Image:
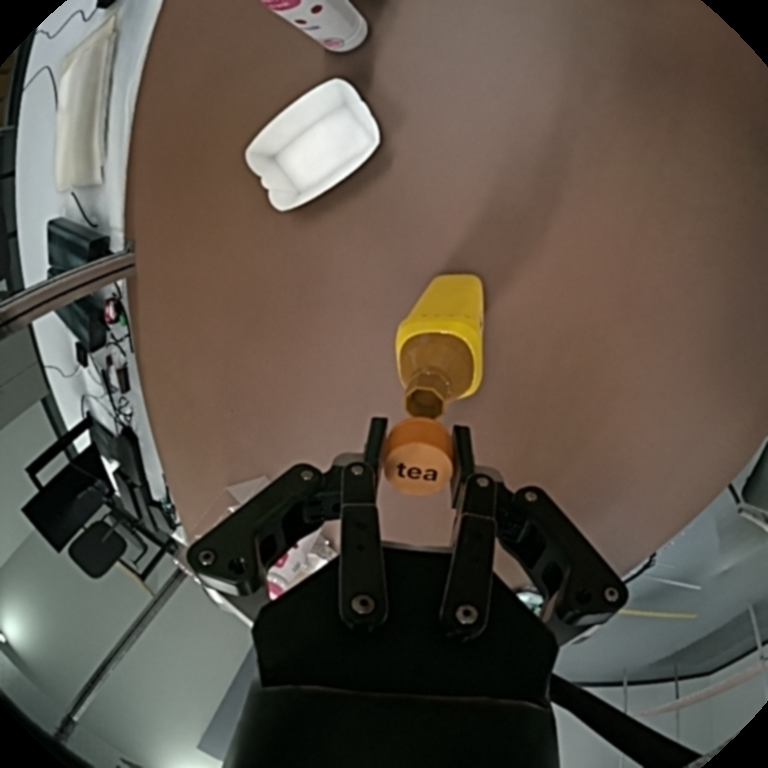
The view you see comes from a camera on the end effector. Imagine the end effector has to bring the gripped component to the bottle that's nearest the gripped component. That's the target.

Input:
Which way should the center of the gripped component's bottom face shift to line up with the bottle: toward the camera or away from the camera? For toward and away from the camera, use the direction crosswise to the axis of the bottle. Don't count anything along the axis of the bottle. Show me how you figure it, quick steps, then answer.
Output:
Leading end at (419, 442), bottle at (424, 405)
Gap along the axis ≈ 35.7 mm
Pushed straight on, it lands at (431, 402)
Its miss has a component of 4.6 px toward the camera
Scale that way ≈ 1.45 px/mm
Offset = 4.6 / 1.45 = 3.2 mm
So: away

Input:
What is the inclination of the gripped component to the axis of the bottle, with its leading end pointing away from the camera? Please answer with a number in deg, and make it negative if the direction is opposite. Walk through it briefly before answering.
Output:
If it were straight, the gripped component would be seen about 41° from end-on
It's seen about 37° from end-on
Its tail end leans 41 - 37 = 4° toward the camera, so its leading end points away from the camera
So: 4

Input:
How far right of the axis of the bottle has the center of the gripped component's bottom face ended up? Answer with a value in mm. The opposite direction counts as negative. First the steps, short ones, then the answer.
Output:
Leading end at (419, 442), bottle at (424, 405)
Gap along the axis ≈ 35.7 mm
Pushed straight on, it lands at (431, 402)
Its miss has a component of 6.1 px right
Scale that way ≈ 1.75 px/mm
Offset = 6.1 / 1.75 = 3.5 mm
So: 3.5

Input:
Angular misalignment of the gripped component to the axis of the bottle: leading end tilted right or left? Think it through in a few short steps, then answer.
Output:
Leading end at (419, 442)
20 mm back along its center line: (417, 470)
If it were straight, that would be at (410, 471)
The difference has a component of 6.9 px right
At about 2.28 px/mm, that's 6.9 / 2.28 = 3.0 mm
Its tail end leans asin(3.0 / 20) = 9° that way, so its leading end points left
So: left
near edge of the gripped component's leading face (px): (427, 416)
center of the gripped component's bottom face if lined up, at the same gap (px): (411, 445)
